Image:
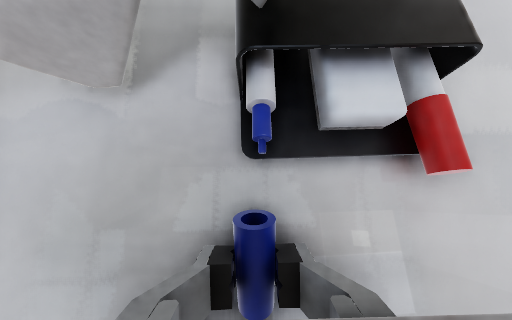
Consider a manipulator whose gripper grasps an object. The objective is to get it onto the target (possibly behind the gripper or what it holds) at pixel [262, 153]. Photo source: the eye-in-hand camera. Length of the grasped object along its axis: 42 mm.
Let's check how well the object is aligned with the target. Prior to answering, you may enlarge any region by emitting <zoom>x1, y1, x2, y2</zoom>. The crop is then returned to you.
<zoom>150, 70, 400, 320</zoom>
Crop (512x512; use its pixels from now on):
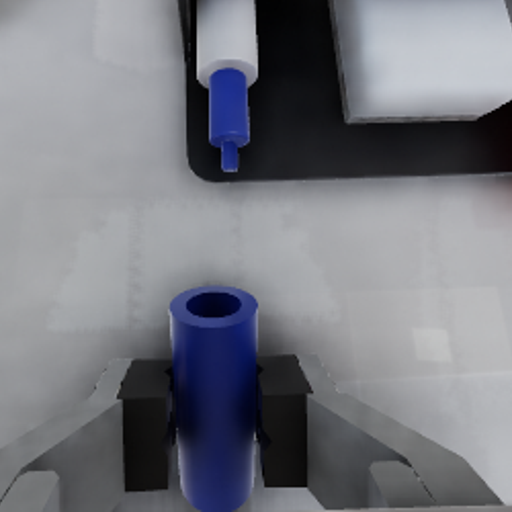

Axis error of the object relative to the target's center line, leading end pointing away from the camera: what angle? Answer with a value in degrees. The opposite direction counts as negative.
-22

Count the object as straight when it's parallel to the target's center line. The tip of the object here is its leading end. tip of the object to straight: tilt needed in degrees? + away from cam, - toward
+22°

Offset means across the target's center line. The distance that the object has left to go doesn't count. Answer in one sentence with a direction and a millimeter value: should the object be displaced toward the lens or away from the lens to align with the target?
It should be displaced 9.6 mm away from the lens.

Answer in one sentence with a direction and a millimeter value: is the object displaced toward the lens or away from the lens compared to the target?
It is displaced 9.6 mm toward the lens.

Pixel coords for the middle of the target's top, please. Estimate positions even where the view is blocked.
(230, 170)

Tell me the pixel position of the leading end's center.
(213, 303)

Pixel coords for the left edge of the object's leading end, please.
(169, 304)

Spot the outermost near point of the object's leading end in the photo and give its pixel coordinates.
(212, 327)

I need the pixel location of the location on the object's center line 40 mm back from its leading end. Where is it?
(217, 468)

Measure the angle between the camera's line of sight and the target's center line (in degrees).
73°

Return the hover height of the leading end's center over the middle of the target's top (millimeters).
32.8 mm

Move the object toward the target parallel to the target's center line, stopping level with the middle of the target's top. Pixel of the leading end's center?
(209, 159)
